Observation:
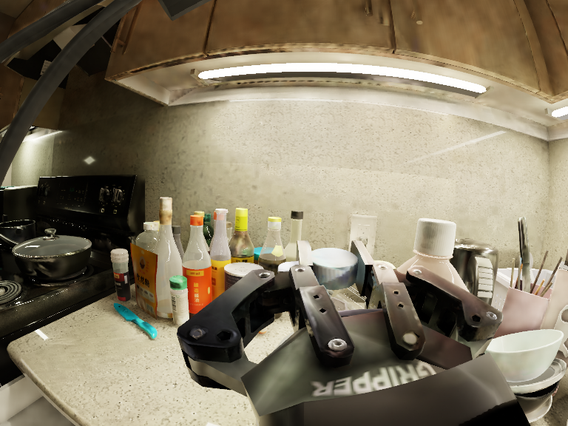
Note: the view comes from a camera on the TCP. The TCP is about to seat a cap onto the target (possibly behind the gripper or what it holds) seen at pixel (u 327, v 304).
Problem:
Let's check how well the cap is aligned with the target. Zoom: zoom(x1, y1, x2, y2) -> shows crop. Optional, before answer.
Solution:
zoom(280, 240, 380, 340)
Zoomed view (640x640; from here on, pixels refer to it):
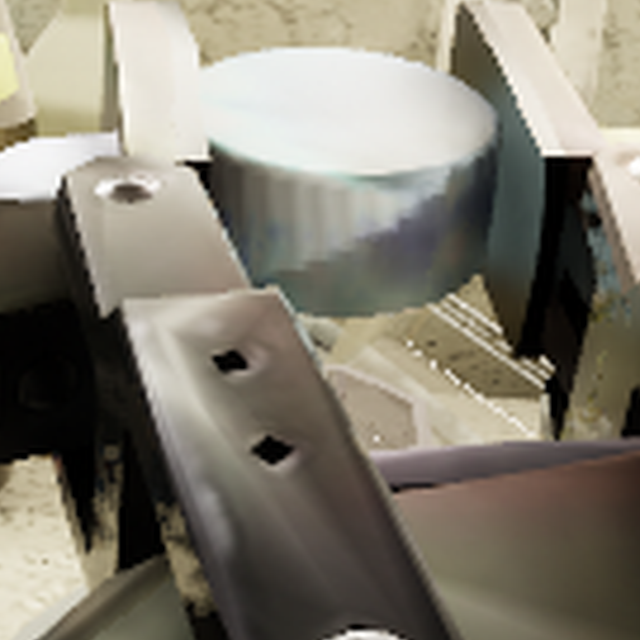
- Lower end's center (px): [324, 236]
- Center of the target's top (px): [299, 413]
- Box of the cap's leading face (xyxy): [161, 165, 485, 321]
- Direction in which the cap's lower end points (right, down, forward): [-0.02, 0.97, 0.24]
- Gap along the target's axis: 14.3 mm
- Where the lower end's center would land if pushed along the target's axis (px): [308, 366]
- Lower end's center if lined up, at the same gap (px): [317, 276]
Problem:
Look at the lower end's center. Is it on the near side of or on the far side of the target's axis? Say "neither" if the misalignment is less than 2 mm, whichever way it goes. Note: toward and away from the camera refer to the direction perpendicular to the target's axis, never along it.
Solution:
Far side
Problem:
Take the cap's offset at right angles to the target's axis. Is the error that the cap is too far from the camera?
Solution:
Yes
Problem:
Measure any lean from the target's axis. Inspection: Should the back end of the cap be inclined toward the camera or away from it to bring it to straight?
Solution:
The back end should be inclined 9° away from the camera.
